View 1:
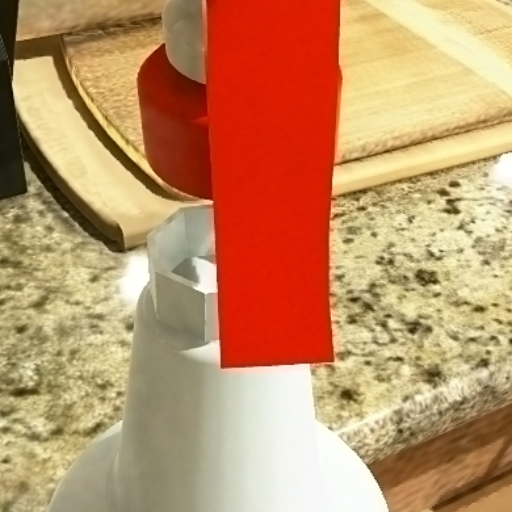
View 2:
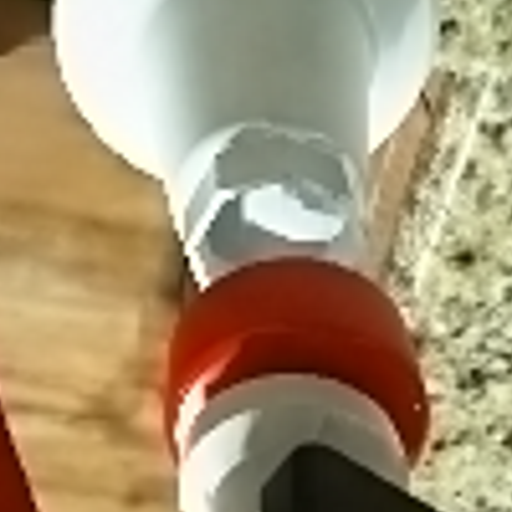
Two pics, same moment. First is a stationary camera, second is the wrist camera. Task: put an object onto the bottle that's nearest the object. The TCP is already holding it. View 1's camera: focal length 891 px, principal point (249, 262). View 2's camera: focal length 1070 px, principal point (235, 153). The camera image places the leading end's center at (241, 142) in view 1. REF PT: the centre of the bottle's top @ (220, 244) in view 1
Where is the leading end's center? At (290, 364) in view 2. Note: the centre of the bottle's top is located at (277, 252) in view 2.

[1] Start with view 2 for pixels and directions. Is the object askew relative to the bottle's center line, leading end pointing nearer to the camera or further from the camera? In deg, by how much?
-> 5° further
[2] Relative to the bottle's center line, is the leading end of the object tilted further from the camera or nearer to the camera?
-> further
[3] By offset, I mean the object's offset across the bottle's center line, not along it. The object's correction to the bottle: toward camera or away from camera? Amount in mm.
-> Toward camera, 4.7 mm.
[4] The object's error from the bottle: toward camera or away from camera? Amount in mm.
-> Away from camera, 4.7 mm.
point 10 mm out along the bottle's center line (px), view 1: (220, 199)
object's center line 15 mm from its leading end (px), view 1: (239, 64)
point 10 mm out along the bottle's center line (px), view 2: (283, 292)
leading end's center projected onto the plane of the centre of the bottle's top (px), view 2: (279, 278)
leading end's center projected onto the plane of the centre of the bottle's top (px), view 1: (239, 234)
